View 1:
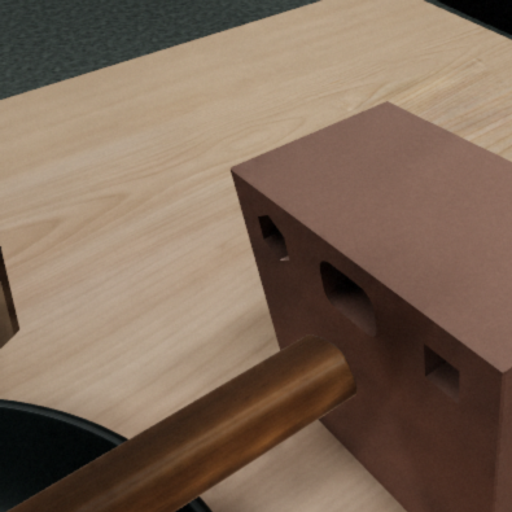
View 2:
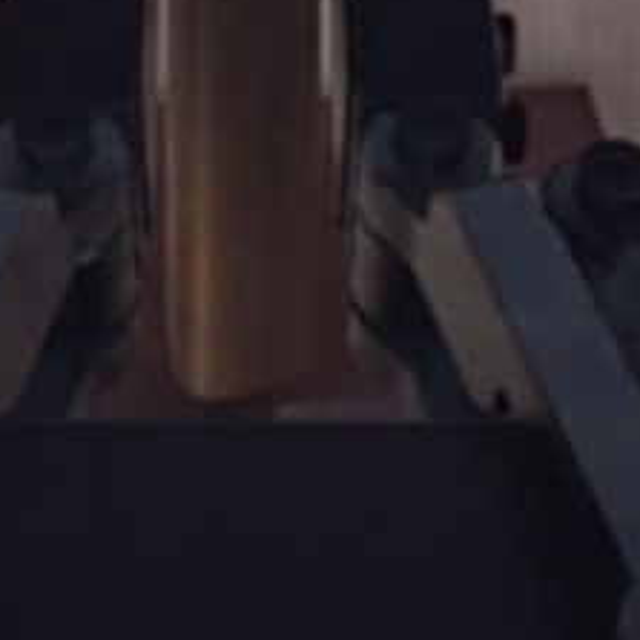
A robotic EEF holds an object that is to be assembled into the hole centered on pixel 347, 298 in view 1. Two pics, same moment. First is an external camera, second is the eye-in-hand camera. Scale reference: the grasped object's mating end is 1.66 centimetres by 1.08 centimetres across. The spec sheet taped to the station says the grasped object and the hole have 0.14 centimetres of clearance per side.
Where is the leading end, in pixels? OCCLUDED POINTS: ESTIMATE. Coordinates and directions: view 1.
(336, 360)

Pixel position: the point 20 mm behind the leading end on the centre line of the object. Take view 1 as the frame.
(248, 416)

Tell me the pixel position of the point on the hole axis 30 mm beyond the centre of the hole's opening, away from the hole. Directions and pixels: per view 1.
(223, 370)

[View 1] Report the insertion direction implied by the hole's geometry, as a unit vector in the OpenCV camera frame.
[0.75, -0.48, 0.46]

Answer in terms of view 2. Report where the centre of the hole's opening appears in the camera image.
(345, 439)

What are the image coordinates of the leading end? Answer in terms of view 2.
(242, 364)

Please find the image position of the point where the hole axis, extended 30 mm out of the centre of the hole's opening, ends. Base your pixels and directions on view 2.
(352, 244)

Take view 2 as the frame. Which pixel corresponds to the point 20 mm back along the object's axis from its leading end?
(242, 230)

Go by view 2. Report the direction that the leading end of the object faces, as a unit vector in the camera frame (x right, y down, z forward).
[-0.03, 0.79, 0.61]

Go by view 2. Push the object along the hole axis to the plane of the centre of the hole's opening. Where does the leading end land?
(243, 438)

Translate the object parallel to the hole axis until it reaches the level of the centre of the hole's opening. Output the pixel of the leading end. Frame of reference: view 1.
(383, 331)

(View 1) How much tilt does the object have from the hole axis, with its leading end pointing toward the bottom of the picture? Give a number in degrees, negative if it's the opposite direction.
0

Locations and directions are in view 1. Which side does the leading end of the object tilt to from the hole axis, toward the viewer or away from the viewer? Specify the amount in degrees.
0°

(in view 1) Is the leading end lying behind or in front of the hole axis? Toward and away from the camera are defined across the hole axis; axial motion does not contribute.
In front

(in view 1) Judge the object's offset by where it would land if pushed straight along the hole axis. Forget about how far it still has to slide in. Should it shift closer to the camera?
No

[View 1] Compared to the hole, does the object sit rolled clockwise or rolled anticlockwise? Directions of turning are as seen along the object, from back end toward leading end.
Anticlockwise

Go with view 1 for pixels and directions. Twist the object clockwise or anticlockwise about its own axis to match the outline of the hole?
Clockwise

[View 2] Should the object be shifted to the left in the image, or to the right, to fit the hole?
It should be shifted to the right.

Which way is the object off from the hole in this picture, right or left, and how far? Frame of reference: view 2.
Left, 12.2 mm
